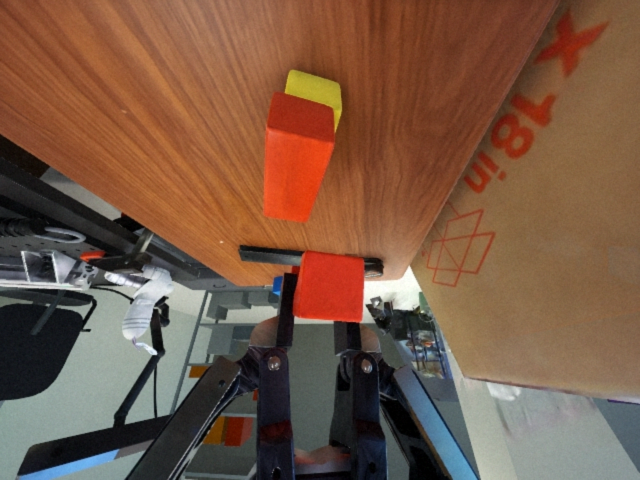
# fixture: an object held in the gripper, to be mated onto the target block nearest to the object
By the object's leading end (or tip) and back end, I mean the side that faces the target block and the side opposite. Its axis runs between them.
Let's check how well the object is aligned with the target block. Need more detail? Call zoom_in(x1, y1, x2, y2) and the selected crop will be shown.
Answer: zoom_in(160, 10, 480, 330)
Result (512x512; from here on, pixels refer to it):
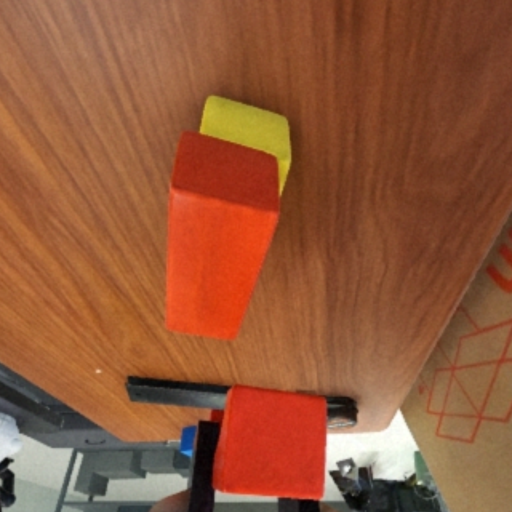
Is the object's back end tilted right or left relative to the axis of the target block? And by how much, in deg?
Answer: 3 deg left
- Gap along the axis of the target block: 27.7 mm
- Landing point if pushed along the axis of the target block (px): [257, 344]
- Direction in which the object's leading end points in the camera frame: [0.08, -0.95, 0.29]
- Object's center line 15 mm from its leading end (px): [253, 446]
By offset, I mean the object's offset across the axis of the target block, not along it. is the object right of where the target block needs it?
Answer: yes
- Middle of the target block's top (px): [211, 285]
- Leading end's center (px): [257, 405]
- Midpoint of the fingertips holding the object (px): [251, 435]
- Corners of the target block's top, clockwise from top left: [167, 187], [282, 215], [236, 342], [164, 331]
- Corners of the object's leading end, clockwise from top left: [232, 382], [328, 396], [271, 418], [209, 411]
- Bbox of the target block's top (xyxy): [164, 187, 282, 342]
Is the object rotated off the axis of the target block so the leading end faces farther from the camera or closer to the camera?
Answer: Closer
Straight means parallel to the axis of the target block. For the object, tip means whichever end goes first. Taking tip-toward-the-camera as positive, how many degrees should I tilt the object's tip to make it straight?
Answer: -14 degrees
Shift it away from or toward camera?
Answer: Toward
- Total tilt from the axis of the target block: 14 deg
